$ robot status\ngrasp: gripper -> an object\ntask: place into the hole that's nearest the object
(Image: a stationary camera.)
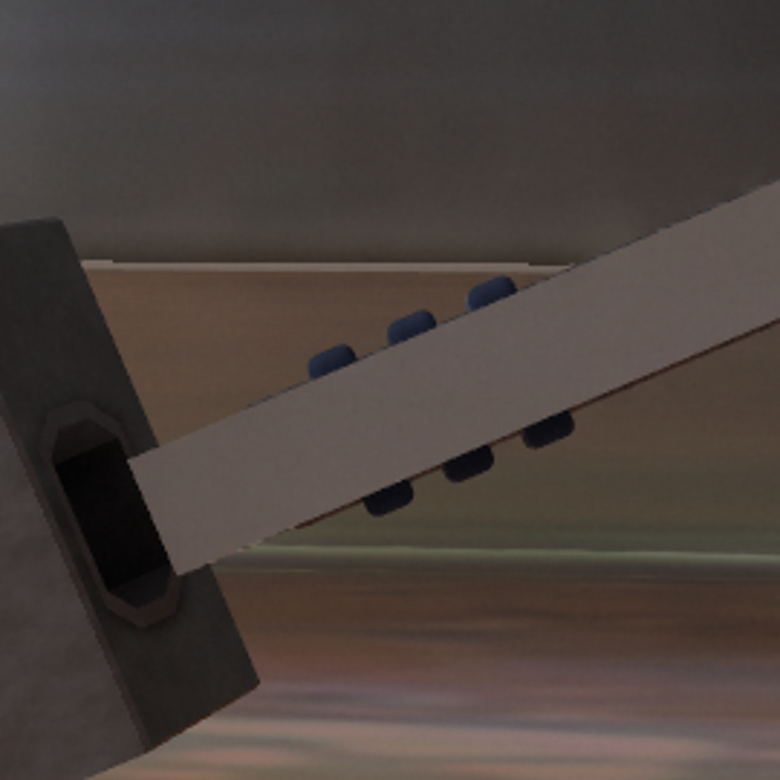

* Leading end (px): (156, 519)
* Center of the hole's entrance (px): (112, 512)
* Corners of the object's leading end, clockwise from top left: (127, 460), (136, 464), (183, 574), (177, 576)
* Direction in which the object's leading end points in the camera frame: [-0.92, 0.39, 0.00]
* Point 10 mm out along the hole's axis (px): (222, 465)
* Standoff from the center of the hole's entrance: 3.3 mm
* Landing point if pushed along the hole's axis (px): (120, 534)
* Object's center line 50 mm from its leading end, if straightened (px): (719, 276)
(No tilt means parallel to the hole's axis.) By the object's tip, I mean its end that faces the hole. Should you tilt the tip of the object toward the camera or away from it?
away
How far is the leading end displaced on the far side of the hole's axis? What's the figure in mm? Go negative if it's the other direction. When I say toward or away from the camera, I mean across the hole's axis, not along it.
-0.5
